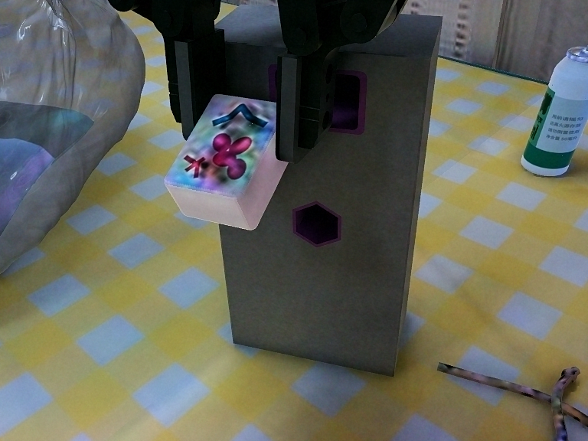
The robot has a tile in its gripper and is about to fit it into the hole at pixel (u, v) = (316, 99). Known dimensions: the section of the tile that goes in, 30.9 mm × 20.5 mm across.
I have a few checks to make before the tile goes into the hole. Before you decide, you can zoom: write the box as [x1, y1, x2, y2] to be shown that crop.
[120, 0, 410, 290]
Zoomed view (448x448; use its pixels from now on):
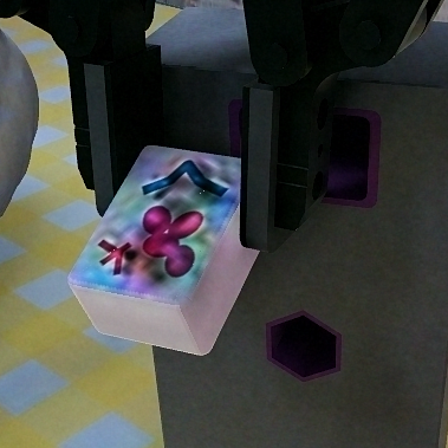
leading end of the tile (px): (212,179)
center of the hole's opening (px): (303,154)
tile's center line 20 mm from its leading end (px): (177,242)
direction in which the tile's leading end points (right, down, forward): [0.37, -0.80, 0.47]
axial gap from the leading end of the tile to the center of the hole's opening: 9.3 mm
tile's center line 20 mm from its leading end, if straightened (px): (182,218)
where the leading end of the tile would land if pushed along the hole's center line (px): (224,163)
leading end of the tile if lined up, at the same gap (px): (293,170)

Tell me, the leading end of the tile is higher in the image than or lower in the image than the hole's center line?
lower

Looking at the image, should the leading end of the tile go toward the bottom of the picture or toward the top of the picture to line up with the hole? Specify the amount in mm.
5.1 mm up

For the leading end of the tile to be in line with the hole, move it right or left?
right

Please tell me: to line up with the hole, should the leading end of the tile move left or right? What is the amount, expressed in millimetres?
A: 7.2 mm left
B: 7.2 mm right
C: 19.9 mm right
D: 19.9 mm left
C

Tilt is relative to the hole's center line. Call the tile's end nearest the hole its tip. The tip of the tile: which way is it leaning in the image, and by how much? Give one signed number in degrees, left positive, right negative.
-7°

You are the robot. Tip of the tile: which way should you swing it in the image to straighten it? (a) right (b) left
b

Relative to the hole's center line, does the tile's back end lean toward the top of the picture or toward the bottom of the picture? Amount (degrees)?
22° down

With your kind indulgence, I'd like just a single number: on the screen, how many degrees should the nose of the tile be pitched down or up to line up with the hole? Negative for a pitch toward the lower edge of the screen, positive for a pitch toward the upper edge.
-22°

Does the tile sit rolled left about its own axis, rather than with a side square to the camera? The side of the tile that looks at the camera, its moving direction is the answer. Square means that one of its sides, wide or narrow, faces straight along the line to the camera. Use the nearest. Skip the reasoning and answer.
yes

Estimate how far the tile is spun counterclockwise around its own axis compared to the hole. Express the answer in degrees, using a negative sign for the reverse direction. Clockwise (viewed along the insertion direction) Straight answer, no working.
3

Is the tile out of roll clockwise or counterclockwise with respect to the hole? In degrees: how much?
3° counterclockwise

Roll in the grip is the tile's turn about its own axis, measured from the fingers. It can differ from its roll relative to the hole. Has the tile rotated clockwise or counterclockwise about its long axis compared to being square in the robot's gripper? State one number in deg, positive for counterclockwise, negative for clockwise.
3
